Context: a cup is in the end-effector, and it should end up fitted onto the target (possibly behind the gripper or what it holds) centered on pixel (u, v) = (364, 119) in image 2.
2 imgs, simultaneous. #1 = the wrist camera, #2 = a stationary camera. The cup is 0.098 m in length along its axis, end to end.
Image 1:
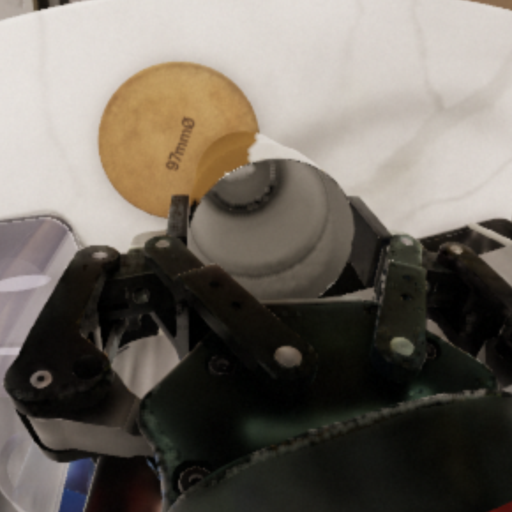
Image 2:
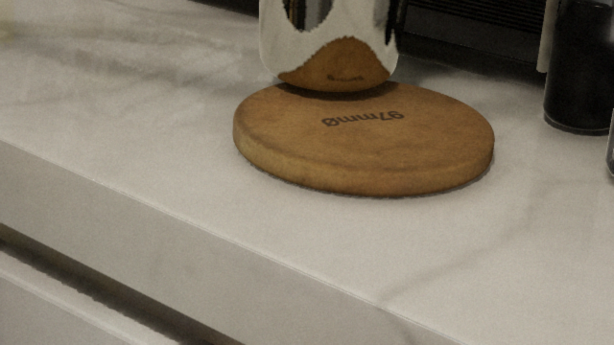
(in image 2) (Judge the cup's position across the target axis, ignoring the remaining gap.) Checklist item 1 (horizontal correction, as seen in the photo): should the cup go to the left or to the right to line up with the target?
Right
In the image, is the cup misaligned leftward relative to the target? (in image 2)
Yes
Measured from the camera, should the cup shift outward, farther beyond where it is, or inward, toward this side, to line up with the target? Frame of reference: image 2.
Inward
